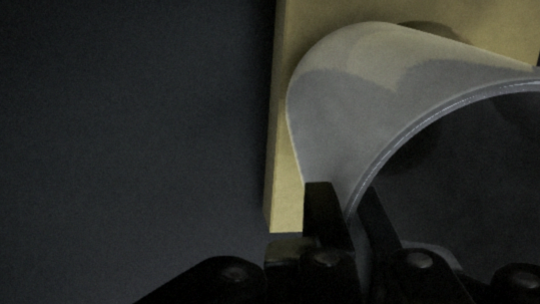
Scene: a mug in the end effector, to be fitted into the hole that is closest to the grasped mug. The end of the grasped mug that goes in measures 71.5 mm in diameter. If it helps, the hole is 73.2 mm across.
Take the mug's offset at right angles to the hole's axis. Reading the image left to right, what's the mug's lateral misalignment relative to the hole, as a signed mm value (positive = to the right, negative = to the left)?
-20.9 mm
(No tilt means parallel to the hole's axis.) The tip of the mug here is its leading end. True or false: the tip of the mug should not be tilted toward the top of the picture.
False
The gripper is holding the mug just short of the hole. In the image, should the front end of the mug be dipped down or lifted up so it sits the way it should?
up
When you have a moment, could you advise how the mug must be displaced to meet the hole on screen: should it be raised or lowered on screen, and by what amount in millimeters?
Lowered, 3.4 mm
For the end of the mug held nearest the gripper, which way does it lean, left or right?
left
